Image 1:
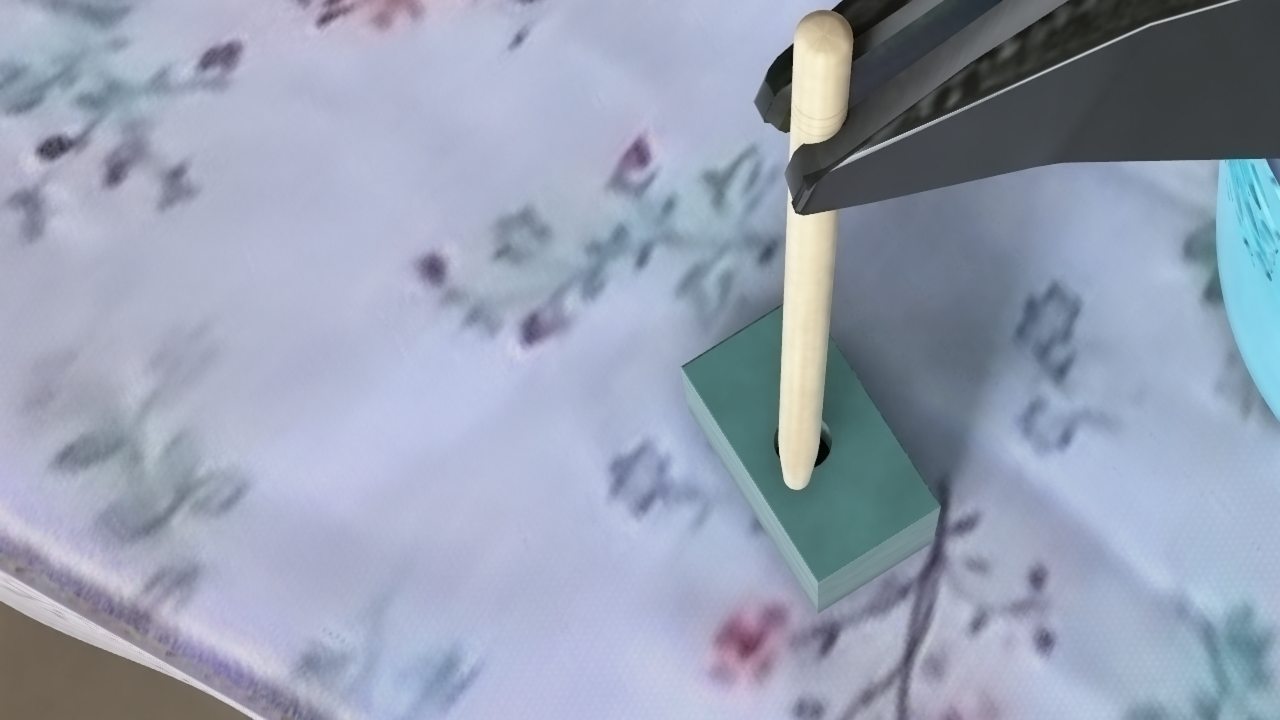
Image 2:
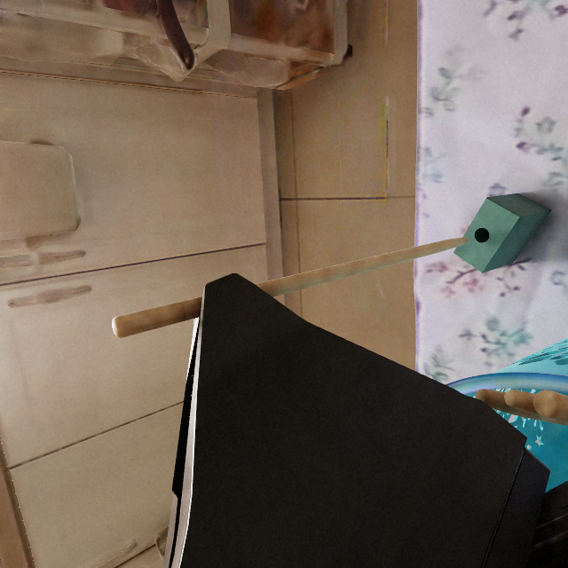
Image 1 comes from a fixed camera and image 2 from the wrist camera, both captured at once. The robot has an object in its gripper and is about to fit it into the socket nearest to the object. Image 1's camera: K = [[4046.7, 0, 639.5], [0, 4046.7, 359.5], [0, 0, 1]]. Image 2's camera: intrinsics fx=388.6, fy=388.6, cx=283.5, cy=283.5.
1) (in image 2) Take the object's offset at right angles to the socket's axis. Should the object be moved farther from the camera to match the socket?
No

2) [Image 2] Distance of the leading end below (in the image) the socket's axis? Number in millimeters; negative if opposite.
0.4

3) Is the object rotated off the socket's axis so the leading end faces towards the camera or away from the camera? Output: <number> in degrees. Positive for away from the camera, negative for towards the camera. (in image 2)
4

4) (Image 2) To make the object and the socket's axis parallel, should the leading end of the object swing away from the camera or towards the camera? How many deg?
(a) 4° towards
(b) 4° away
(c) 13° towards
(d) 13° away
a
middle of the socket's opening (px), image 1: (802, 441)
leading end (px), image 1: (796, 478)
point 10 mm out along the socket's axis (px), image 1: (802, 429)
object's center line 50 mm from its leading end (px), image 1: (801, 392)
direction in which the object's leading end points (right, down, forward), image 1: [0.02, 0.25, 0.97]
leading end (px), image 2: (465, 240)
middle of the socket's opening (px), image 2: (481, 235)
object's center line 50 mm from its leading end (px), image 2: (417, 252)
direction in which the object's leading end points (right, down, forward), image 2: [0.75, -0.19, 0.63]
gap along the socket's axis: 5.8 mm
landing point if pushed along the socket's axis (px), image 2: (471, 238)
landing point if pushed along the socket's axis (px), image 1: (796, 484)

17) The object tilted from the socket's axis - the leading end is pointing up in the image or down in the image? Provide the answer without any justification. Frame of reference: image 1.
down
